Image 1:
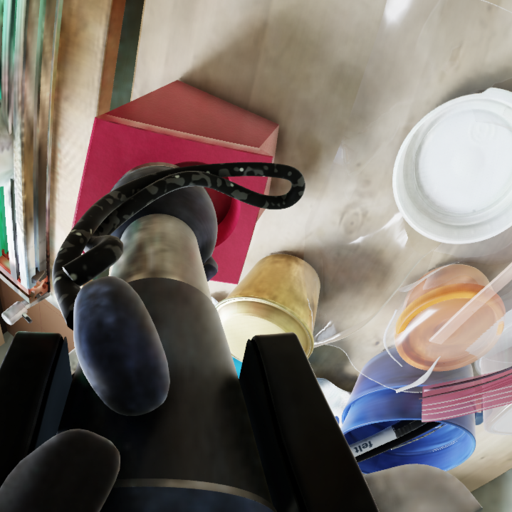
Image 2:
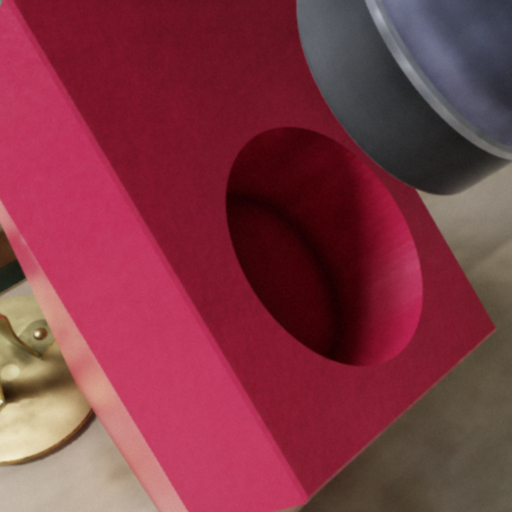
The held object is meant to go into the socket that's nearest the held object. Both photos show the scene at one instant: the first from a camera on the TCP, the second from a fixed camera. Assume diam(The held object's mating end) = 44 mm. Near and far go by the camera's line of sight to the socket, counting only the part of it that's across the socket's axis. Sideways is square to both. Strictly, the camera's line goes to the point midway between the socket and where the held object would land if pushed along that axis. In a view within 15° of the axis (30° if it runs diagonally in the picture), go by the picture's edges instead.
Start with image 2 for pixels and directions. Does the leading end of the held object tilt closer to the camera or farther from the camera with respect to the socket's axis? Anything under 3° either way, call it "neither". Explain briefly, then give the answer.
If it were straight, the held object would be seen about 62° from end-on
It's seen about 62° from end-on
Its tail end leans 62 - 62 = 0°
Answer: neither

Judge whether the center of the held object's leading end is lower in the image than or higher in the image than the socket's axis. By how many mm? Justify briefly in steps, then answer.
Leading end at (396, 76), socket at (333, 242)
Gap along the axis ≈ 25.1 mm
Pushed straight in, it lands at (297, 159)
Its miss has a component of 88.2 px up in the image
Scale that way ≈ 5.44 px/mm
Offset = 88.2 / 5.44 = 16.2 mm
Answer: Higher, 16.2 mm

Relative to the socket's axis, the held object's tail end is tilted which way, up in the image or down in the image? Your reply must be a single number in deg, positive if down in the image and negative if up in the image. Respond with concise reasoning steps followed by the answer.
Leading end at (396, 76)
10 mm back along its center line: (446, 36)
If it were straight, that would be at (445, 35)
The difference has a component of 0.7 px down in the image
At about 6.85 px/mm, that's 0.7 / 6.85 = 0.1 mm
Its tail end leans asin(0.1 / 10) = 1° that way, so its leading end points up in the image
Answer: 1
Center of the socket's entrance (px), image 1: (192, 208)
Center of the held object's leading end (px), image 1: (159, 210)
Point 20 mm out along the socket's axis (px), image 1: (195, 221)
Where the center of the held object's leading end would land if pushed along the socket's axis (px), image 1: (159, 195)

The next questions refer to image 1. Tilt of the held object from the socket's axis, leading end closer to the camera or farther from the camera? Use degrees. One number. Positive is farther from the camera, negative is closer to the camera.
0
